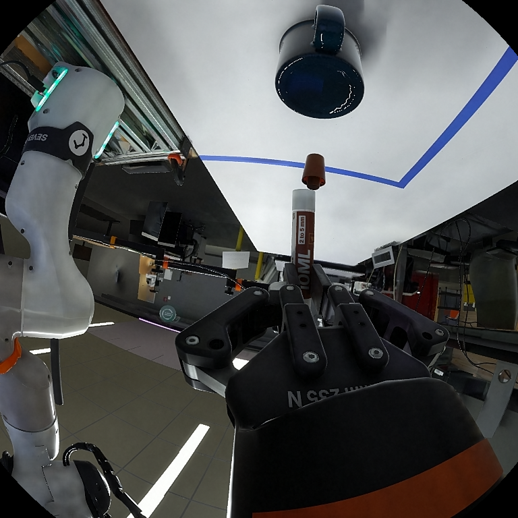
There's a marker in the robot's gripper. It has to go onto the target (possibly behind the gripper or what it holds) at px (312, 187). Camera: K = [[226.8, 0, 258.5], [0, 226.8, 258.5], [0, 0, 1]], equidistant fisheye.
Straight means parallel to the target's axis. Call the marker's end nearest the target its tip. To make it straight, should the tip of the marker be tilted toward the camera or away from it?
The tip should be tilted 13.0° away from the camera.
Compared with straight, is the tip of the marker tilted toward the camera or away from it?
The tip is tilted 13.0° toward the camera.
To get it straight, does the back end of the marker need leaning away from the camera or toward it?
Toward the camera
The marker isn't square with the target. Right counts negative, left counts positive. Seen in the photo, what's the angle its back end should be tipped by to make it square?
5.7°
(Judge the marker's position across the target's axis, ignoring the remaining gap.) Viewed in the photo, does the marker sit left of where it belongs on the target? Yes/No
Yes
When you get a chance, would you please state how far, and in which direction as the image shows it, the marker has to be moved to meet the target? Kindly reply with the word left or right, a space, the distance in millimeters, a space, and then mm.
right 7 mm
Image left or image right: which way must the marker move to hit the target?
Image right
